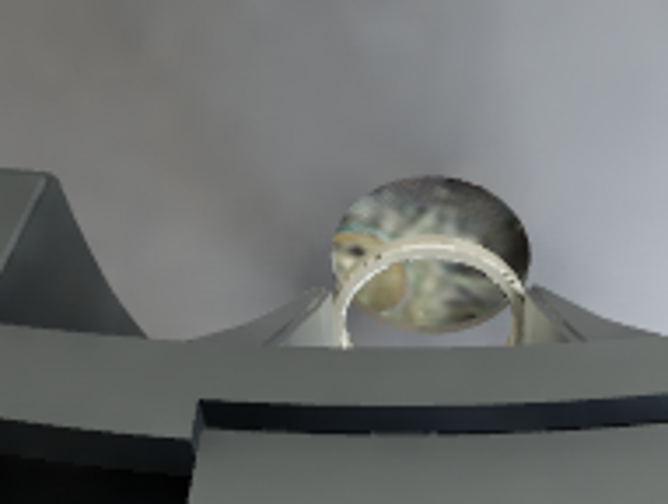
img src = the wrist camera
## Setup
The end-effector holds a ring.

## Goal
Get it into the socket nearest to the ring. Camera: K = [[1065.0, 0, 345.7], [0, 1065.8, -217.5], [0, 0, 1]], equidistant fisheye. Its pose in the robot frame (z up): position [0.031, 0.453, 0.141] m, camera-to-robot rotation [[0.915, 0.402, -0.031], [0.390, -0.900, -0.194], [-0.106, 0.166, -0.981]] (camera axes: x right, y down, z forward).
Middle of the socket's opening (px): [430, 259]
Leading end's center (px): [428, 318]
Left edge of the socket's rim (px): [330, 253]
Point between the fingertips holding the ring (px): [424, 310]
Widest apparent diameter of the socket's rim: 199 px
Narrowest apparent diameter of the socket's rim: 157 px
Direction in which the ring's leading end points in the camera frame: [0.07, -0.07, 0.99]
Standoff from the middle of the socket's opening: 4.9 mm
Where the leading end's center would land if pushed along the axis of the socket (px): [429, 299]
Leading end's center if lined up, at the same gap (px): [429, 277]
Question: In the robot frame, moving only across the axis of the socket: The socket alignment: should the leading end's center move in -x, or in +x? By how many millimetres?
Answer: -x, 3.2 mm
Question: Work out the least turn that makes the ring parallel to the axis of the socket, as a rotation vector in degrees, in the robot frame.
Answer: [6, 0, 0]
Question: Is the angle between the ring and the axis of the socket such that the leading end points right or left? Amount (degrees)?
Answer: Left, 1.7°
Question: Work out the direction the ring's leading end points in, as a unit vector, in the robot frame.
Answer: [0.01, -0.10, -1.00]
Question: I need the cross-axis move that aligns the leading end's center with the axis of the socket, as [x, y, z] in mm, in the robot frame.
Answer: [-3.2, 7.4, 0.0]
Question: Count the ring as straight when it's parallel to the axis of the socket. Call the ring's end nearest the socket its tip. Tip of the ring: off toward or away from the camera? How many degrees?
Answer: Away, 5.4°
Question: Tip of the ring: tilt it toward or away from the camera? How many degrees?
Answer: Toward, 5.4°
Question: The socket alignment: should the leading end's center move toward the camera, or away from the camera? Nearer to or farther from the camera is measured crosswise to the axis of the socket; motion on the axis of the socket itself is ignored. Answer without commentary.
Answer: Toward
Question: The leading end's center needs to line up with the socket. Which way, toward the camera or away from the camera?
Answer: Toward
